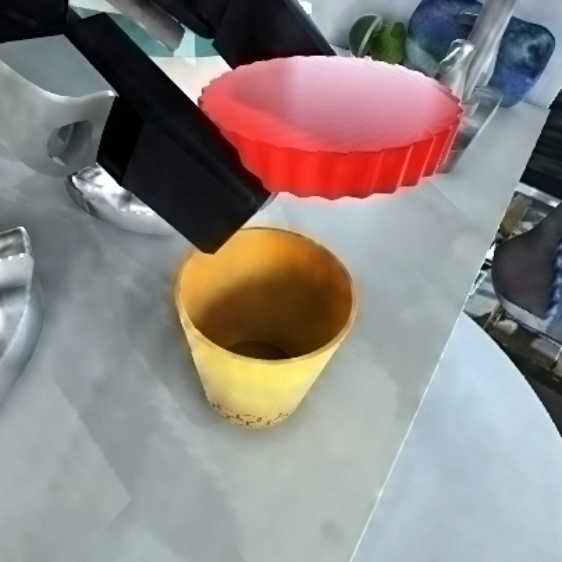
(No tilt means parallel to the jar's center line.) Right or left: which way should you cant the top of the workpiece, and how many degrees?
Right, 5 degrees

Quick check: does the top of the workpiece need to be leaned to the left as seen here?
No.

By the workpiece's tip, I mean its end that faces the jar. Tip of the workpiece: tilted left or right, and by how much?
Right by 5°

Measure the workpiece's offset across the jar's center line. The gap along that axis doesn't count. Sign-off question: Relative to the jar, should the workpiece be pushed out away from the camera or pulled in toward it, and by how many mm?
In toward the camera, 18.3 mm

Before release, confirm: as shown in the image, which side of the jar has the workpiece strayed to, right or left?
Right
